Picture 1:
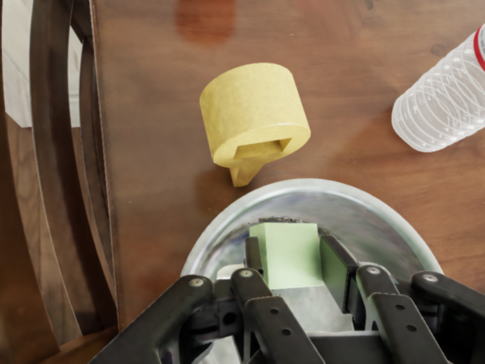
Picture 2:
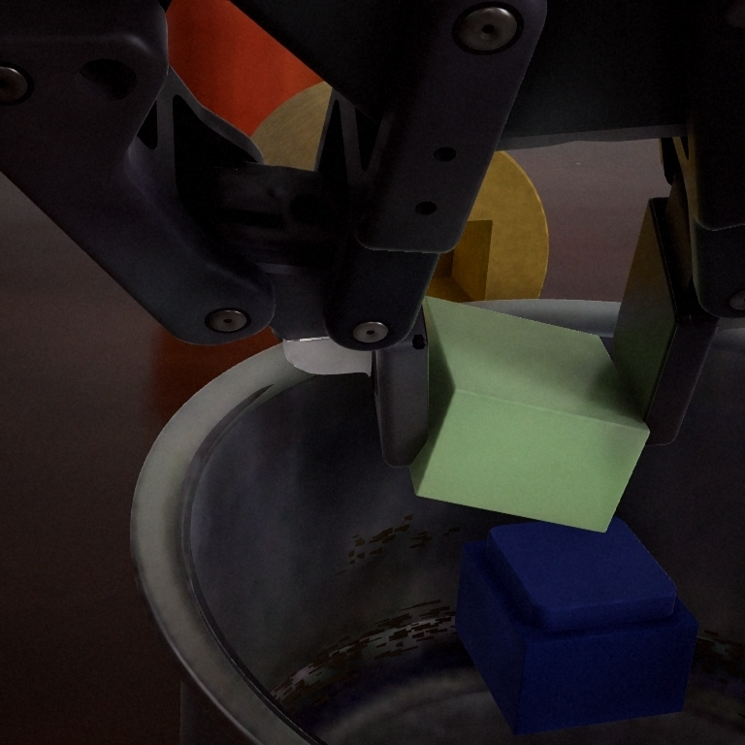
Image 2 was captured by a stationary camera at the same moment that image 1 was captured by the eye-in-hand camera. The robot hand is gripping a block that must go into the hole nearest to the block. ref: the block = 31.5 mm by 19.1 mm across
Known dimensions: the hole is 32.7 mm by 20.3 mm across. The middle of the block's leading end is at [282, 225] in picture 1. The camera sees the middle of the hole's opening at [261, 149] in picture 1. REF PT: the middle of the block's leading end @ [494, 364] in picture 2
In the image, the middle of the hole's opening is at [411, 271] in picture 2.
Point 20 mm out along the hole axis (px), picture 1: [270, 180]
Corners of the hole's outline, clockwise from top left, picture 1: [237, 146], [292, 137], [282, 151], [232, 159]
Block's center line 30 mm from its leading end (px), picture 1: [287, 283]
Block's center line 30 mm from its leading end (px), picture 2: [530, 458]
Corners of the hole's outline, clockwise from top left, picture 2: [334, 227], [493, 219], [483, 313], [329, 323]
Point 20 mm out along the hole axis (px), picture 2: [445, 313]
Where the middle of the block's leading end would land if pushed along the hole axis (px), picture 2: [407, 260]
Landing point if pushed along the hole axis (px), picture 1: [261, 147]

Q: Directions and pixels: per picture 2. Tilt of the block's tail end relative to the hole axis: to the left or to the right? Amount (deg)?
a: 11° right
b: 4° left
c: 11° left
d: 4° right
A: c

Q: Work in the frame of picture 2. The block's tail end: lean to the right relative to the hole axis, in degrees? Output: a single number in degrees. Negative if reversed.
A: -11

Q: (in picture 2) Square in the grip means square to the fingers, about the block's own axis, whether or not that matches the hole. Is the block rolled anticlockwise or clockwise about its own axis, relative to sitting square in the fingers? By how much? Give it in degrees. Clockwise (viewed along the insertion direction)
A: Clockwise, 20°

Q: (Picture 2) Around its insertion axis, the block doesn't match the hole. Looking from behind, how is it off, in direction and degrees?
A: Clockwise by 13°

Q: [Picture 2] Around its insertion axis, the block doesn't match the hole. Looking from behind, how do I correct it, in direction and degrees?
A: Counter-clockwise by 13°

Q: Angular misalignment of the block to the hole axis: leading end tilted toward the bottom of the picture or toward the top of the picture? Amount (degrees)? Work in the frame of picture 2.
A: Up, 1°

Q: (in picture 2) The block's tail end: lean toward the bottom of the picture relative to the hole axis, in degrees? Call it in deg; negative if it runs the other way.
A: 1

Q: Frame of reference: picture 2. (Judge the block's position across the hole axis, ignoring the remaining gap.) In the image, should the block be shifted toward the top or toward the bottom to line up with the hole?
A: Toward the bottom

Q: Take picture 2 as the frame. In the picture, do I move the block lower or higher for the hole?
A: Move it lower in the picture.
